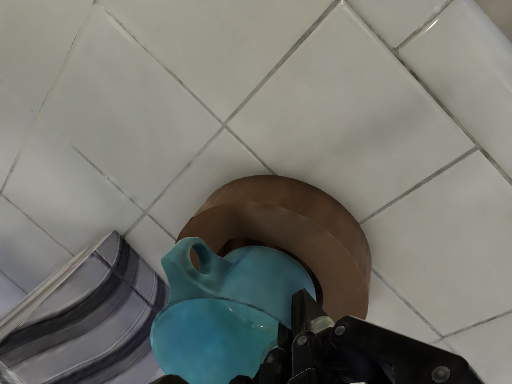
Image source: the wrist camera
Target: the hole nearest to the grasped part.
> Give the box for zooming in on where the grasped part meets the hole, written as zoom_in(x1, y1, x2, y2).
zoom_in(120, 114, 390, 384)
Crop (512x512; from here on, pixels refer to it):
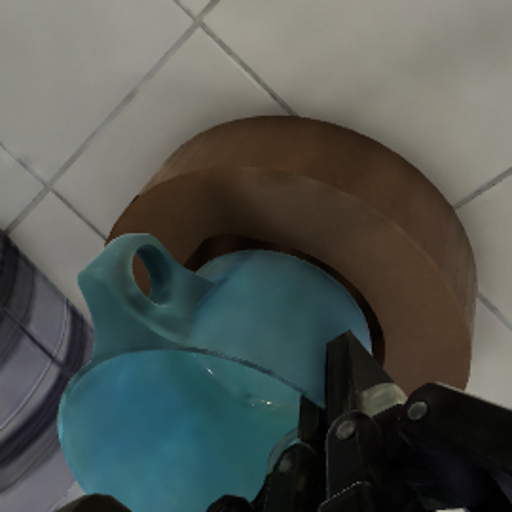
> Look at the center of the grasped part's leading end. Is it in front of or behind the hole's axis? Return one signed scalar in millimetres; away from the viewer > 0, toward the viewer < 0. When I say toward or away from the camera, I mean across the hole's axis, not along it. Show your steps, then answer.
Leading end at (275, 324), hole at (271, 333)
Gap along the axis ≈ 3.0 mm
Pushed straight in, it lands at (278, 319)
Its miss has a component of 15.9 px toward the viewer
Scale that way ≈ 1.98 px/mm
Offset = 15.9 / 1.98 = 8.0 mm
Answer: -8.0
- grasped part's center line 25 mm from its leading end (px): (255, 375)
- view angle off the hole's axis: 46 deg
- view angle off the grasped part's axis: 45 deg
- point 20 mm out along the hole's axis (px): (255, 373)
